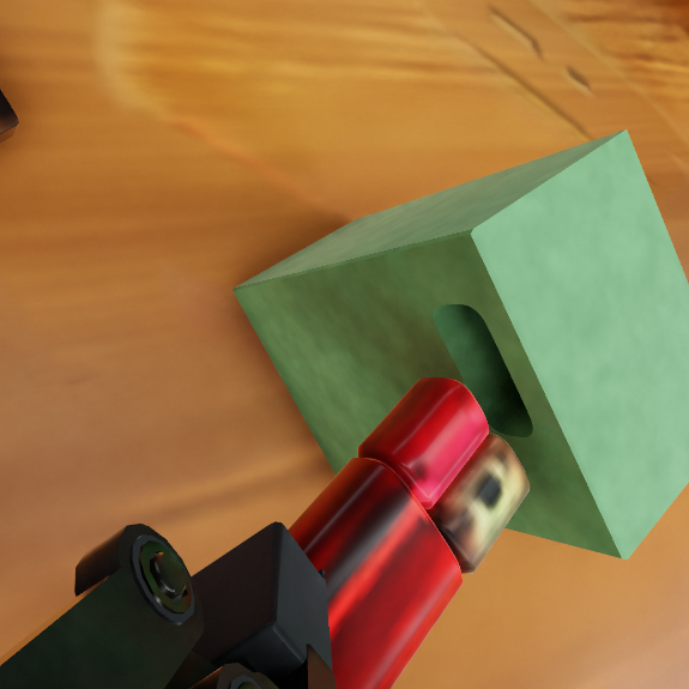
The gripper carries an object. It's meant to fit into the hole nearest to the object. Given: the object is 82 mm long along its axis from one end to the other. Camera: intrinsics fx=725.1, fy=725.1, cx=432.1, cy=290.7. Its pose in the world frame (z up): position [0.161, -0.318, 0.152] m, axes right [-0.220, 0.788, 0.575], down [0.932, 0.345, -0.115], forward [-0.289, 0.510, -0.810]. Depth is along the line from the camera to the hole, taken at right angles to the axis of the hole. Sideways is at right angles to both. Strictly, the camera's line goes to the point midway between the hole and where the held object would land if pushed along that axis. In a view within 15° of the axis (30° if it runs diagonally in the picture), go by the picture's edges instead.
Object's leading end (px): (480, 429)
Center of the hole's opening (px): (482, 371)
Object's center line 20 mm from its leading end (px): (393, 541)
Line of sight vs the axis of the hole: 57 deg
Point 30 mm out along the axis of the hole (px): (319, 507)
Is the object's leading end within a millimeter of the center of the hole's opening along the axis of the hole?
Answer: No
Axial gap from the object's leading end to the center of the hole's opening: 5.4 mm
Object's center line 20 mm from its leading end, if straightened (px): (374, 523)
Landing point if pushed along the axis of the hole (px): (505, 406)
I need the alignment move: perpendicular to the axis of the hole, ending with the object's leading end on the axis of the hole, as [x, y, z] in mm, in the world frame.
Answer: [-3.9, -4.4, -1.0]
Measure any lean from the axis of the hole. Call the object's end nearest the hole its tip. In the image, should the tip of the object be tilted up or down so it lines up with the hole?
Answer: down
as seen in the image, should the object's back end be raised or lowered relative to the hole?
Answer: it should be raised.
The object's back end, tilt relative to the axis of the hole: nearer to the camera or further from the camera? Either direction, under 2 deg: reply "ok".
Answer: ok
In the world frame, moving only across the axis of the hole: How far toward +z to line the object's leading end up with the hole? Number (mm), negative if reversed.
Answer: -1.0
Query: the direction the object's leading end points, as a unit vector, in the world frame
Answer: [-0.83, 0.55, -0.09]
